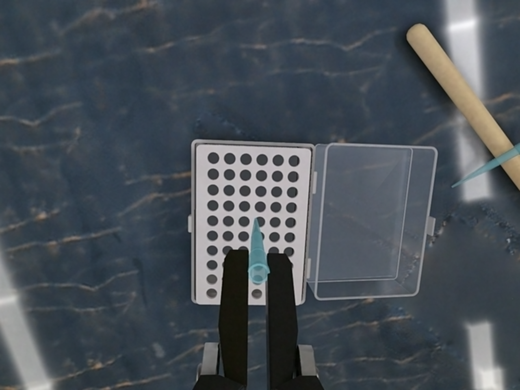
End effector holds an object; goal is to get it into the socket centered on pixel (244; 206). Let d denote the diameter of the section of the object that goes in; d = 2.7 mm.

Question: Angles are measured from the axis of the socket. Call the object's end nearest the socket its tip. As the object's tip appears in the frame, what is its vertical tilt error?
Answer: Tip tilted up
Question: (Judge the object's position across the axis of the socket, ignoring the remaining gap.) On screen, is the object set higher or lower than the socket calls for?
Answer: lower
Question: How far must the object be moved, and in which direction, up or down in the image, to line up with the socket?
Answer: 5.6 mm up
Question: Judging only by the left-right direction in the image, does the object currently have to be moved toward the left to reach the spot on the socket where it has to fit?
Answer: Yes
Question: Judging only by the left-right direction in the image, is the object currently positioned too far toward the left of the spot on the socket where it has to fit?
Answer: No
